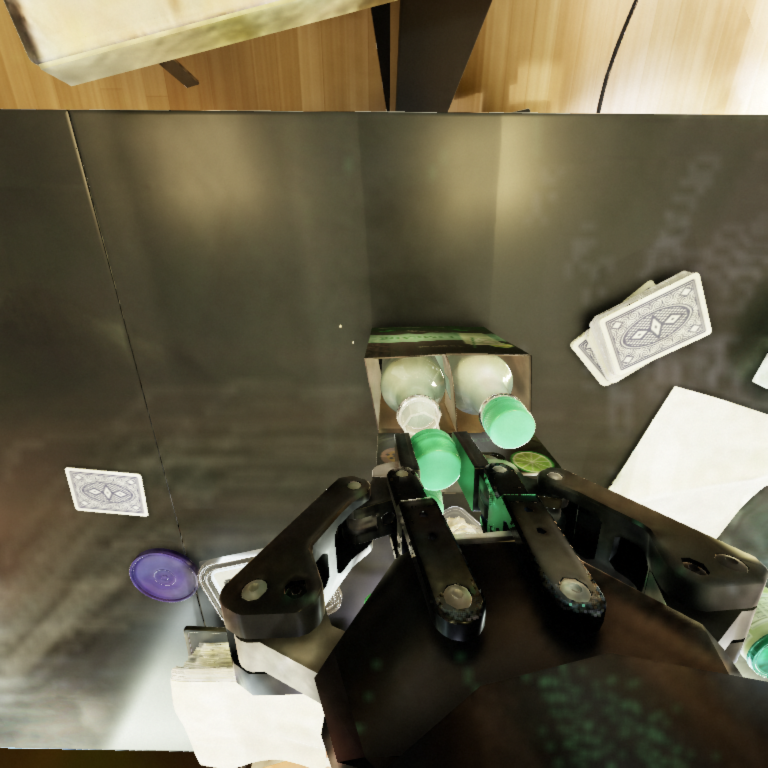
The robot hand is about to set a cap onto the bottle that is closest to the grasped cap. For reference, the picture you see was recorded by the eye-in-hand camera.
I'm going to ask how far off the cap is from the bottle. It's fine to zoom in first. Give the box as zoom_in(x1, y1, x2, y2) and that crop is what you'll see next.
zoom_in(370, 390, 470, 490)
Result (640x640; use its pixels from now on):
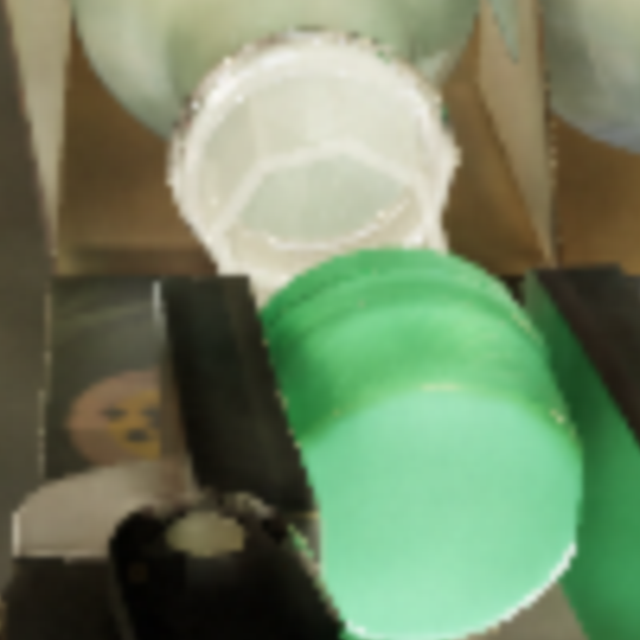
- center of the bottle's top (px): (328, 247)
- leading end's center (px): (382, 375)
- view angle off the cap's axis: 37°
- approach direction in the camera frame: [0.01, -0.35, 0.94]
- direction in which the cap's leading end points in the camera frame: [-0.05, -0.41, 0.91]
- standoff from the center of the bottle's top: 13.3 mm
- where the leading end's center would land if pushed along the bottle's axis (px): (364, 294)
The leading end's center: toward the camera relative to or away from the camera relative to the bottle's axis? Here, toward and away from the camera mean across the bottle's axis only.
away
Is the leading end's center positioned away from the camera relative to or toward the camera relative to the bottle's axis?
away
